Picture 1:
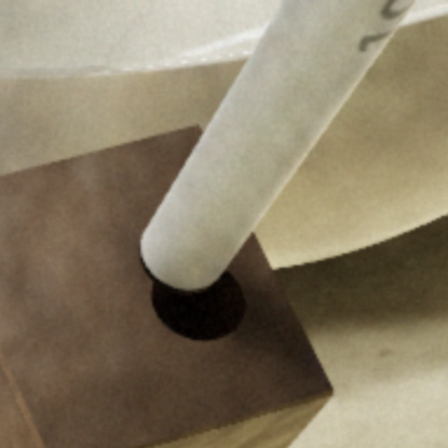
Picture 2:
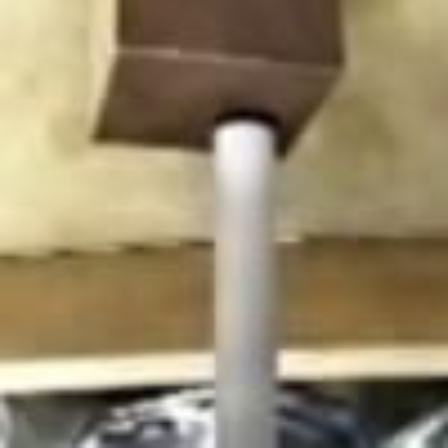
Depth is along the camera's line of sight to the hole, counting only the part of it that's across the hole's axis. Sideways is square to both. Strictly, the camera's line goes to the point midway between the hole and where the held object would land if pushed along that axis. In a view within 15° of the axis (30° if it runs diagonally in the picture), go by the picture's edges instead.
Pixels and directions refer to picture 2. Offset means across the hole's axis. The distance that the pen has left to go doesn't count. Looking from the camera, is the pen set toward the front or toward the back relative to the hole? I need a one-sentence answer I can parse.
It is set toward the front.
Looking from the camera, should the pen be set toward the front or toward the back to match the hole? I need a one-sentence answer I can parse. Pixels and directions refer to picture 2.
It should be set toward the back.
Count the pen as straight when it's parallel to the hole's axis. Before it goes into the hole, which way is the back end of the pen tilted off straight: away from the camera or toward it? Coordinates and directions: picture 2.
The back end is tilted 2° away from the camera.
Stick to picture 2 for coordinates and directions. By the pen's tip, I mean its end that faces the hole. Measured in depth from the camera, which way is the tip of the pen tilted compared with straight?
Toward the camera
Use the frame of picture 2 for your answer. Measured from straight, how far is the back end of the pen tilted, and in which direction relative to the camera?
2°, away from the camera
